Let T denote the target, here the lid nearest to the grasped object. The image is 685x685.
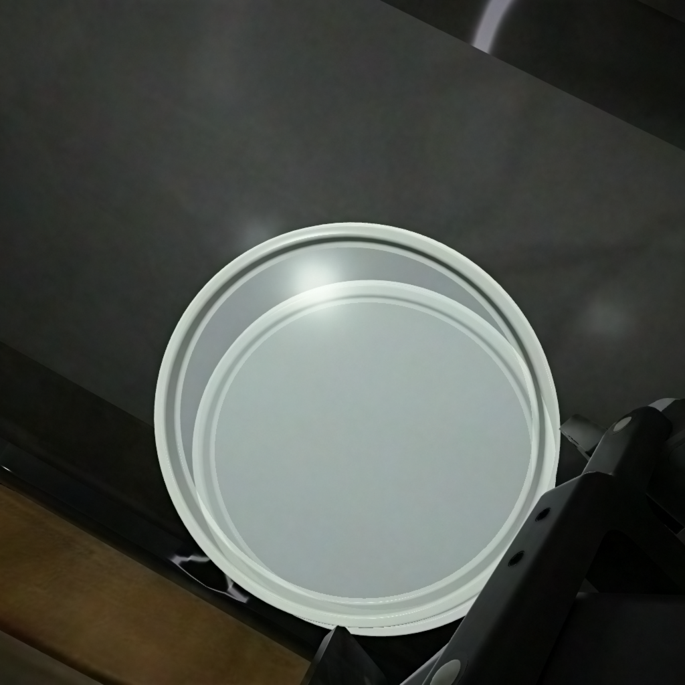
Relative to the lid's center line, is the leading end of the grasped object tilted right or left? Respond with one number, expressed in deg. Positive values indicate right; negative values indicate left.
4
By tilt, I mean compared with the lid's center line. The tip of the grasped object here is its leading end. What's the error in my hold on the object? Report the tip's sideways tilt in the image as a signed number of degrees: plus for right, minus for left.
4°
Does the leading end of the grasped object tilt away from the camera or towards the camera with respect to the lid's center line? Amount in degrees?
Away, 1°
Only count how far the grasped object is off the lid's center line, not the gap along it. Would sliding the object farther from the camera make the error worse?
No
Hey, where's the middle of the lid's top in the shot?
(366, 467)
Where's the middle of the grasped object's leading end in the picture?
(346, 424)
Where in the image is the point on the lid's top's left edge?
(193, 419)
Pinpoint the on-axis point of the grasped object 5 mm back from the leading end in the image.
(344, 429)
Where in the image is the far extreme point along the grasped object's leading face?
(302, 604)
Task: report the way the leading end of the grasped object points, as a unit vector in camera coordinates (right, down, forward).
[0.17, -0.07, 0.98]
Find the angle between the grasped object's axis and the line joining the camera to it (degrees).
17°
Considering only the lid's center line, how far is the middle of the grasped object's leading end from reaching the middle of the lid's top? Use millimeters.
8.3 mm
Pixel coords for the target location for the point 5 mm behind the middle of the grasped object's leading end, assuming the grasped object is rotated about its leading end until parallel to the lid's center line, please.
(345, 429)
